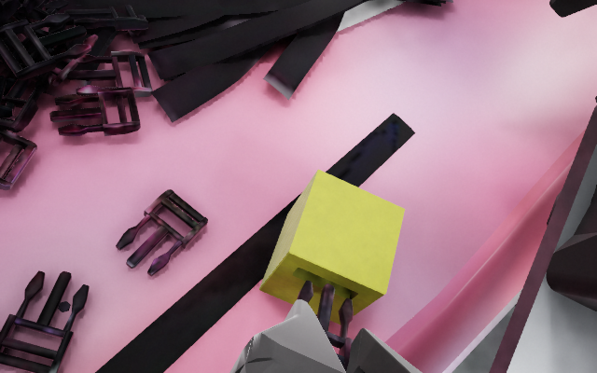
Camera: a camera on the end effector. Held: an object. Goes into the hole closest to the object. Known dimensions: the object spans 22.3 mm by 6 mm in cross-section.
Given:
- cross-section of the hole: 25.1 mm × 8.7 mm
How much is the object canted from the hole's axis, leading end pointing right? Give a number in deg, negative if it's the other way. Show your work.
Leading end at x=329, y=286
10 mm back along its center line: x=325, y=307
If it were straight, that would be at x=321, y=311
The difference has a component of 2.1 px right
At about 2.8 px/mm, that's 2.1 / 2.8 = 0.8 mm
Its back end leans asin(0.8 / 10) = 5° that way, so its leading end points left
=> -5
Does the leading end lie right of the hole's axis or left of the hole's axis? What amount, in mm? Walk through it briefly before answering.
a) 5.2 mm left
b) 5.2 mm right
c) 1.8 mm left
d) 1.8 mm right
Leading end at x=329, y=286, hole at x=324, y=284
Gap along the axis ≈ 1.2 mm
Pushed straight in, it lands at x=329, y=283
Its miss has a component of 4.8 px right
Scale that way ≈ 2.68 px/mm
Offset = 4.8 / 2.68 = 1.8 mm
=> d
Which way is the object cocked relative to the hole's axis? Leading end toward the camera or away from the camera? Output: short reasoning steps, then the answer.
If it were straight, the object would be seen about 65° from end-on
It's seen about 49° from end-on
Its back end leans 65 - 49 = 16° toward the camera, so its leading end points away from the camera
=> away
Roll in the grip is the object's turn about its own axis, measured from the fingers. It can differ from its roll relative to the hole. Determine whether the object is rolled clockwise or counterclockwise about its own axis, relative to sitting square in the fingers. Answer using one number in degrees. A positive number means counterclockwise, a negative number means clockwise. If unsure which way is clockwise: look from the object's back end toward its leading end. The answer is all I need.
0
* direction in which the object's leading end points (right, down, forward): [0.18, -0.61, 0.77]
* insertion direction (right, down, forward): [0.29, -0.78, 0.56]
